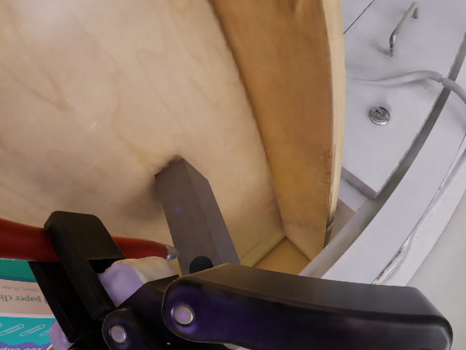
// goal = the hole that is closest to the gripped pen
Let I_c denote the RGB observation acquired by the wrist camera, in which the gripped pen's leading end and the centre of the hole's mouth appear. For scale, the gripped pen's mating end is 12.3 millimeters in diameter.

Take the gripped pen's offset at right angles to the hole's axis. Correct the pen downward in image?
Yes
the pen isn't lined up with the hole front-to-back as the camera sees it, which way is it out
back, away from the camera
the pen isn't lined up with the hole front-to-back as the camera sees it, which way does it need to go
forward, toward the camera
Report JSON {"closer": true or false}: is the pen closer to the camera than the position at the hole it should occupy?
{"closer": false}
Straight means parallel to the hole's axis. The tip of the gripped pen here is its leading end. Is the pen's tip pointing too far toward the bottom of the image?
No
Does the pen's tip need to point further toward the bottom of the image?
Yes
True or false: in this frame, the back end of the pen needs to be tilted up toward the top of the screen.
True
